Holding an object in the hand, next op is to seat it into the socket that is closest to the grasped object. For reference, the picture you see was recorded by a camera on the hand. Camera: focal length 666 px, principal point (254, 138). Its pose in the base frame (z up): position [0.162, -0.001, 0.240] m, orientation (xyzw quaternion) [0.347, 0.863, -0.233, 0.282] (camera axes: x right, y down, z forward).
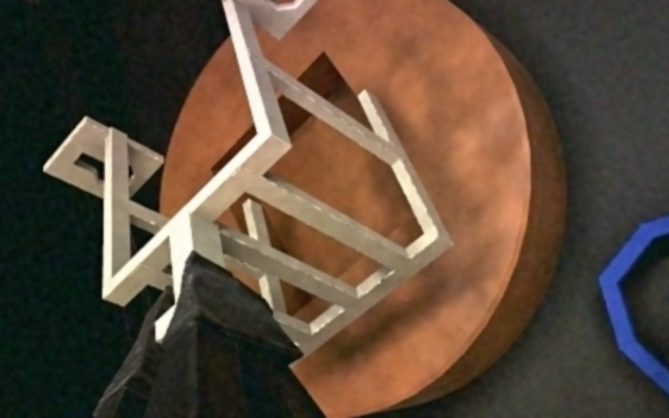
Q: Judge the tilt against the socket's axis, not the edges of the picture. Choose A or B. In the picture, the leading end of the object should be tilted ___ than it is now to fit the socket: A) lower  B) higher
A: B

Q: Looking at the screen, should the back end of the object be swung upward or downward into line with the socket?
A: downward

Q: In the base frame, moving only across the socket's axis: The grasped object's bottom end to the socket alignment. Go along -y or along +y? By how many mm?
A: -y, 29.4 mm

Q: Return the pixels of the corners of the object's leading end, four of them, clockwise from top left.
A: (254, 211), (377, 97), (454, 245), (291, 369)

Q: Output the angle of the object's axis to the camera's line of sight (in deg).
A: 49°

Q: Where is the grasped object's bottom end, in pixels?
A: (337, 225)

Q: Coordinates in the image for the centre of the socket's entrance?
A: (305, 182)

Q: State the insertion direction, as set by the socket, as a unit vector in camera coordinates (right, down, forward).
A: [0.65, 0.21, 0.73]

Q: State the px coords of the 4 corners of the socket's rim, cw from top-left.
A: (323, 50), (431, 199), (285, 322), (210, 169)

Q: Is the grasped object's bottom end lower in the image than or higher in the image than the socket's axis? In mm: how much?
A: lower, 12.4 mm

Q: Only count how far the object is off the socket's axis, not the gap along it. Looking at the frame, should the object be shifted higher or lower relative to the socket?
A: Higher

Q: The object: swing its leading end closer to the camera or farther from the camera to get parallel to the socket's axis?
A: farther

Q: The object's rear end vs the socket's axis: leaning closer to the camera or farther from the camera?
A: farther

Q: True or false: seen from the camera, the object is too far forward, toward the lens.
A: True

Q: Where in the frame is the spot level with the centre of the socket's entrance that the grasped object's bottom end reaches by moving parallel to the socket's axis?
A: (356, 228)

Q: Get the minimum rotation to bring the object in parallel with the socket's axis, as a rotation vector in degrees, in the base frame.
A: [-19, 3, 0]

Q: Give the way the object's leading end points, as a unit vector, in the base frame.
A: [0.04, 0.32, -0.95]

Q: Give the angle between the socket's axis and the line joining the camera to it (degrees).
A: 38°

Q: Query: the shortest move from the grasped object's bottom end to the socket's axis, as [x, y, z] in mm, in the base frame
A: [5.2, -29.4, 0.0]

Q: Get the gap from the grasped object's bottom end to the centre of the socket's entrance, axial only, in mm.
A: 12.6 mm

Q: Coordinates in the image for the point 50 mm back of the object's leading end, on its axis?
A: (225, 164)
